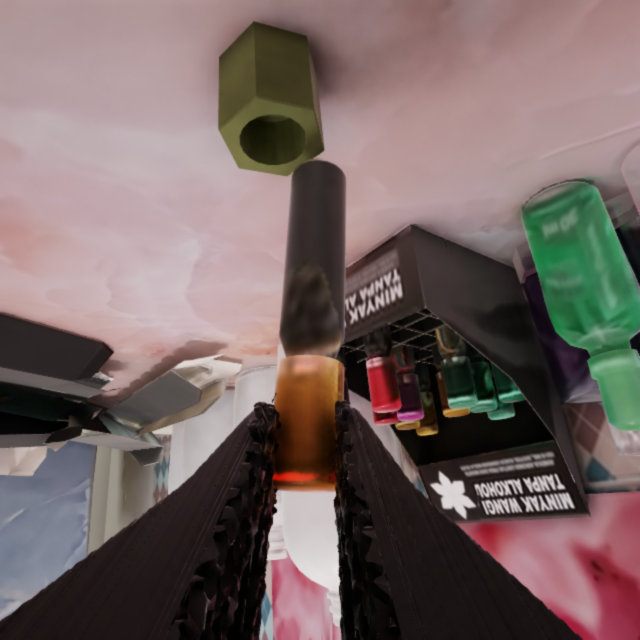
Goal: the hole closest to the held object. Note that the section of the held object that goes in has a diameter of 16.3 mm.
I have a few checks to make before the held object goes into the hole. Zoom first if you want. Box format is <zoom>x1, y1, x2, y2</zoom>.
<zoom>120, 20, 450, 350</zoom>
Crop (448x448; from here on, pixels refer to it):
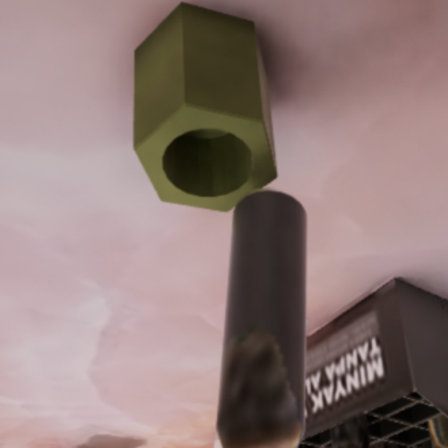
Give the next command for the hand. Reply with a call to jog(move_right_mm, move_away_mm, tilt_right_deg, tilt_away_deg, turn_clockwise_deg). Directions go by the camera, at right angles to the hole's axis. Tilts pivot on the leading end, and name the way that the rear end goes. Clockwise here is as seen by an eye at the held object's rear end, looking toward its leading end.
jog(-12.9, -2.1, 7, 2, 0)
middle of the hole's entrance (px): (208, 165)
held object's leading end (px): (270, 213)
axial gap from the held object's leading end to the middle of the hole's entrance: 12.8 mm
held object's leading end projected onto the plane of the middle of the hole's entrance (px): (266, 168)
